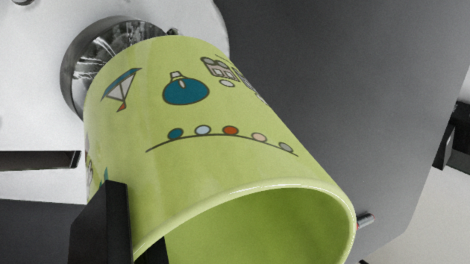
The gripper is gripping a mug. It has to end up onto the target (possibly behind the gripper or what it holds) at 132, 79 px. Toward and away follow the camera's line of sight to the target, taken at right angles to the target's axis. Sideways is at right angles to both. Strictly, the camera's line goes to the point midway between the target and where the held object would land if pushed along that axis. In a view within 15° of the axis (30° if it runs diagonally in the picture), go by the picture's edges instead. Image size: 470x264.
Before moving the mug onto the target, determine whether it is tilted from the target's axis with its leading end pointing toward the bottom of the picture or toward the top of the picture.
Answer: up

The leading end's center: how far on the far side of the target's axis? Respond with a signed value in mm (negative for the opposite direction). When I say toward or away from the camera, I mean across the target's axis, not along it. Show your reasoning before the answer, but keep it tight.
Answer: Leading end at (165,105), target at (132,79)
Gap along the axis ≈ 29.6 mm
Pushed straight on, it lands at (136,86)
Its miss has a component of 7.6 px to the far side
Scale that way ≈ 1.34 px/mm
Offset = 7.6 / 1.34 = 5.7 mm
Answer: 5.7

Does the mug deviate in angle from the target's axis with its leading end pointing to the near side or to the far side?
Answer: far side
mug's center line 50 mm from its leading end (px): (193,174)
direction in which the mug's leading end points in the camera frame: [-0.31, -0.44, 0.84]
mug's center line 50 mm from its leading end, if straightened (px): (231,148)
